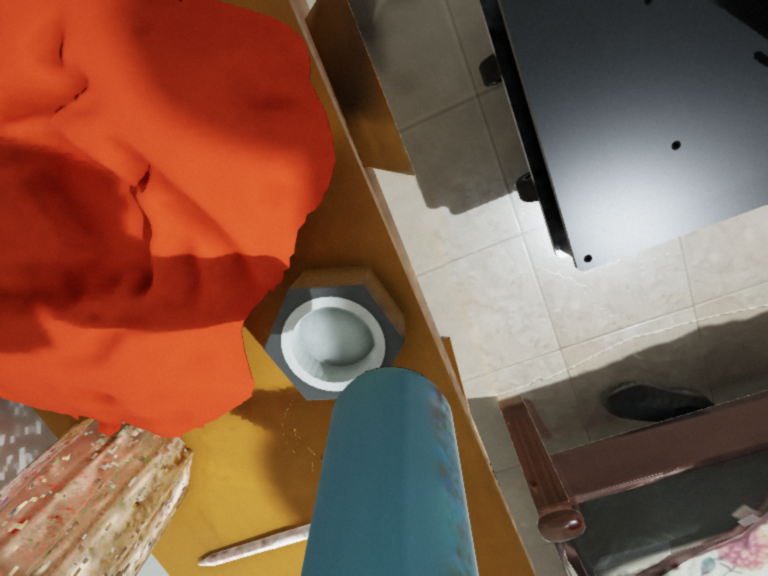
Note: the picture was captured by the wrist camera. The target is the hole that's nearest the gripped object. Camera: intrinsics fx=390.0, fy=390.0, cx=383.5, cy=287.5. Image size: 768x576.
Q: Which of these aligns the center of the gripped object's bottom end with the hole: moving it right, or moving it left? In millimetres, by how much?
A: left, 32.0 mm

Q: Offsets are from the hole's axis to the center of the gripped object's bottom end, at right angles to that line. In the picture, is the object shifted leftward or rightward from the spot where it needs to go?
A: It's shifted rightward.

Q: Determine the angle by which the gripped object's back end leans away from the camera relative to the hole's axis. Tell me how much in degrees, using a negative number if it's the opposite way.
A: 6

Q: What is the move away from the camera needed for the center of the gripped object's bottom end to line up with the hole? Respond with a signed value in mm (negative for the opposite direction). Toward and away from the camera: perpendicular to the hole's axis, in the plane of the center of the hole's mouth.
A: 20.0

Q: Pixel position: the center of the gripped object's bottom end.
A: (391, 407)

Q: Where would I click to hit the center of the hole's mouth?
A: (332, 346)

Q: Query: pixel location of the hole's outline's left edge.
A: (291, 337)

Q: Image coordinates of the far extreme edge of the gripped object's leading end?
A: (381, 445)

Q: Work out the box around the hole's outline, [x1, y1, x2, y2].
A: [291, 307, 374, 382]

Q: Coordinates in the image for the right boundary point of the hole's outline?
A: (374, 354)

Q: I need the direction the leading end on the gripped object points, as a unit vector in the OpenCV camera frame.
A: [0.03, -0.42, 0.91]

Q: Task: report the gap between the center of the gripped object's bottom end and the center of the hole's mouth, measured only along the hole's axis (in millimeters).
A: 74.5 mm

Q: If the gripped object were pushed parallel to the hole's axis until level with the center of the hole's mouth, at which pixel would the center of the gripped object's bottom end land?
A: (395, 326)
